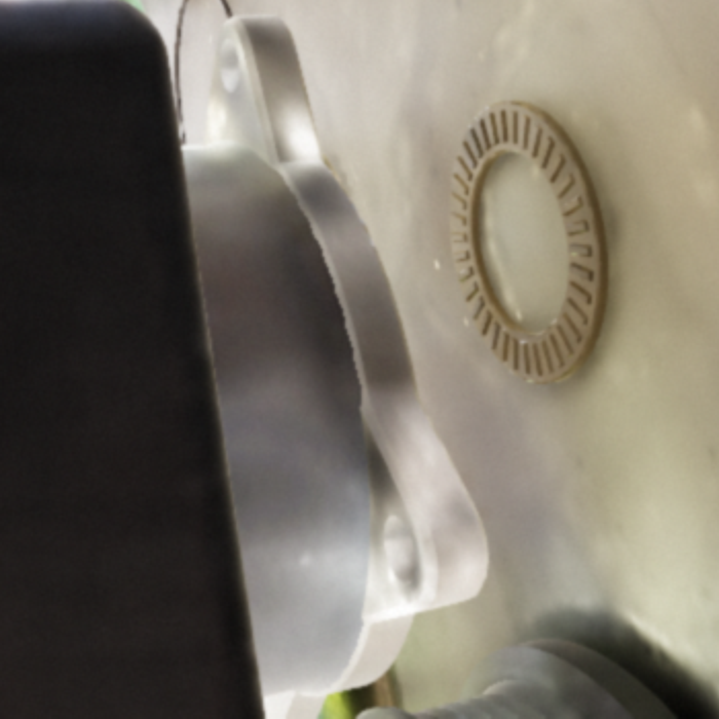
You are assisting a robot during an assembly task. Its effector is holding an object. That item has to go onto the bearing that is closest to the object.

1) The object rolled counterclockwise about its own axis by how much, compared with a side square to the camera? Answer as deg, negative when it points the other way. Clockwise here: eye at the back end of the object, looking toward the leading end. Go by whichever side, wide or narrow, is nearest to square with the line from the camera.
24
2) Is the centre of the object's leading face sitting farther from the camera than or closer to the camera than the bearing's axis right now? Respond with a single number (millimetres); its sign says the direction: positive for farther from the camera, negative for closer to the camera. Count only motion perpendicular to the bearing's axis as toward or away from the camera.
5
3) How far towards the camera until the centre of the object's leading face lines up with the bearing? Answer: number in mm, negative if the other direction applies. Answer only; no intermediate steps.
5
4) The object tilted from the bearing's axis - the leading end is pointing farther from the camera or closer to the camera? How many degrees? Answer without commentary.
farther, 3 deg
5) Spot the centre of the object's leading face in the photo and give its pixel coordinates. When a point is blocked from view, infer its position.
[291, 392]
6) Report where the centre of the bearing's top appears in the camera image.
[511, 243]
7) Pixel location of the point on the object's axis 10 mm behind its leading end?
[249, 399]
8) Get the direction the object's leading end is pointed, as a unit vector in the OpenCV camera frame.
[0.94, -0.10, 0.32]
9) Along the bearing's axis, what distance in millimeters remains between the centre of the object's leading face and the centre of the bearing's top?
58 mm
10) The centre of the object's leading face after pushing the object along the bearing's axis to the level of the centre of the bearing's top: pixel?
[522, 352]
